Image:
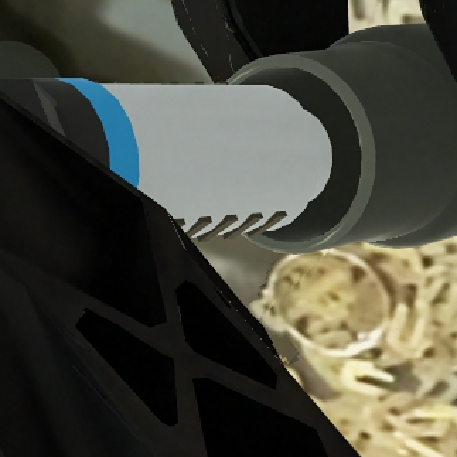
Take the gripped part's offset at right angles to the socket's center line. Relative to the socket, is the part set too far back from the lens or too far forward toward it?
Too far forward toward the lens, 2.6 mm.
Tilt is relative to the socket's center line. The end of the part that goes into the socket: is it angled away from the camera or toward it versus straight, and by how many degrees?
Toward the camera, 6.8°
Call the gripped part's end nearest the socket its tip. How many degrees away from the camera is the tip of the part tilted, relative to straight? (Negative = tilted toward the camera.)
-6.8°
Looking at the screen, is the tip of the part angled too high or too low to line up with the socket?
Too low
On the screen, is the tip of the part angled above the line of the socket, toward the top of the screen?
No
